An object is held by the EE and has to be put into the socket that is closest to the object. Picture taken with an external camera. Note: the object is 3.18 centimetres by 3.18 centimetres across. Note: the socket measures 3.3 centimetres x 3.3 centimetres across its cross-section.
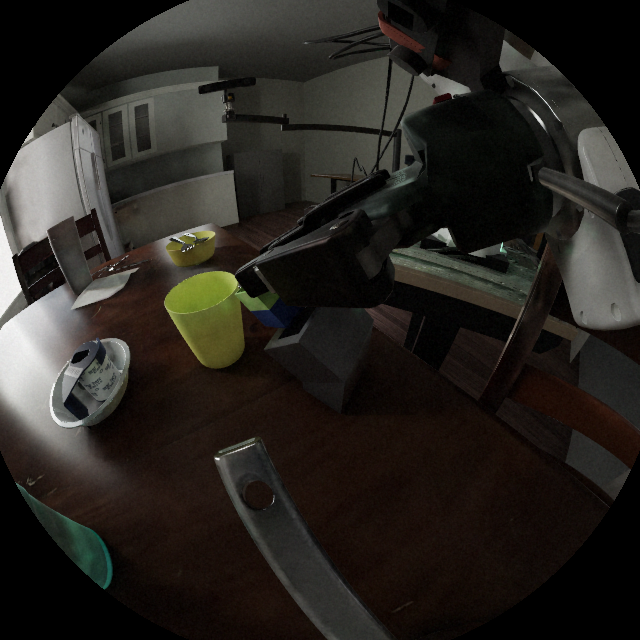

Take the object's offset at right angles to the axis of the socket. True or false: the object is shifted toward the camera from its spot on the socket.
False
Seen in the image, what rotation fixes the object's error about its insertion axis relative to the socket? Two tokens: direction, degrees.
anticlockwise 5.4
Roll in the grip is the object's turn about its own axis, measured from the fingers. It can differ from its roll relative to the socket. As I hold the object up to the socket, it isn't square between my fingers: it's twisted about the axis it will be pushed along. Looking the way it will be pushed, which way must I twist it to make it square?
Counterclockwise
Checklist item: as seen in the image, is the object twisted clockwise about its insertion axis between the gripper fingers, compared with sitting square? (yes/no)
Yes
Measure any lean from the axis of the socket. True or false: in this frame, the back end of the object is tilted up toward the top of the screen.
True
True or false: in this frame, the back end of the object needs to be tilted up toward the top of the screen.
False
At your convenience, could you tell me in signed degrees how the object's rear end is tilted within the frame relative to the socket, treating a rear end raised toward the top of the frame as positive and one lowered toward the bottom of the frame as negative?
+3.7°
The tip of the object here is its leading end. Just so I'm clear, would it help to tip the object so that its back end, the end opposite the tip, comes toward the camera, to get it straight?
No
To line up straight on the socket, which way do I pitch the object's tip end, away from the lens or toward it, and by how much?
Toward the lens, 11.0°
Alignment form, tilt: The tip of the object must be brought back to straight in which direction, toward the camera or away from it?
The tip must be brought back 11.0° toward the camera.
